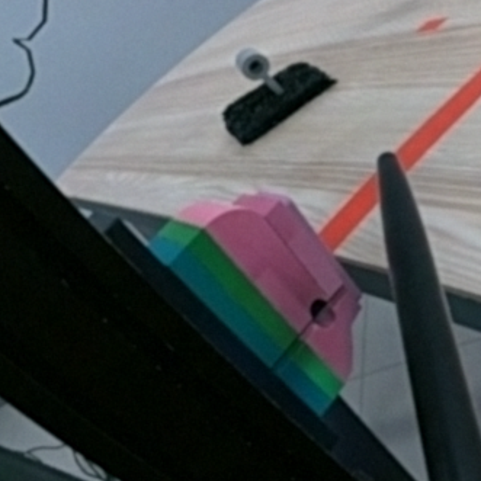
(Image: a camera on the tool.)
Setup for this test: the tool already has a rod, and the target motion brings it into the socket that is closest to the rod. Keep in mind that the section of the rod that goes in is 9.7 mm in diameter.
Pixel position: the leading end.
(387, 158)
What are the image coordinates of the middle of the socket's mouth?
(256, 67)
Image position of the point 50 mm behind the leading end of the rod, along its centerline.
(406, 243)
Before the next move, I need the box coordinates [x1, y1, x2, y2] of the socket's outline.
[248, 59, 263, 74]
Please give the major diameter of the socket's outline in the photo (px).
16 px
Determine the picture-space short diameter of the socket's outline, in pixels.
14 px
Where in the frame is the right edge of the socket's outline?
(263, 65)
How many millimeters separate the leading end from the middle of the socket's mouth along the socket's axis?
Hard to tell from nearly end-on: roughly 218 to 262 mm. A look from the side would settle it.
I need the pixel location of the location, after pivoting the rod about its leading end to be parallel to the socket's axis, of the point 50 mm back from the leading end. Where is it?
(455, 216)
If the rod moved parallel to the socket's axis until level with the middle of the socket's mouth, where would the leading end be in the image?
(261, 57)
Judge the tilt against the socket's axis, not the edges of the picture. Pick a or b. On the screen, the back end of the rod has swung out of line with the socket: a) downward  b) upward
a
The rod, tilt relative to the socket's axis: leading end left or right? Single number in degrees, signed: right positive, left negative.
15
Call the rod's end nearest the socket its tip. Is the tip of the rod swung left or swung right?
It's swung right.
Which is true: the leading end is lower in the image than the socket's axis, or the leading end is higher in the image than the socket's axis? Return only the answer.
Higher
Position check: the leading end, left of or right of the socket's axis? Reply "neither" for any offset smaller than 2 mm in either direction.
Right
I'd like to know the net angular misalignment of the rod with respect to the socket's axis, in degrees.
17°
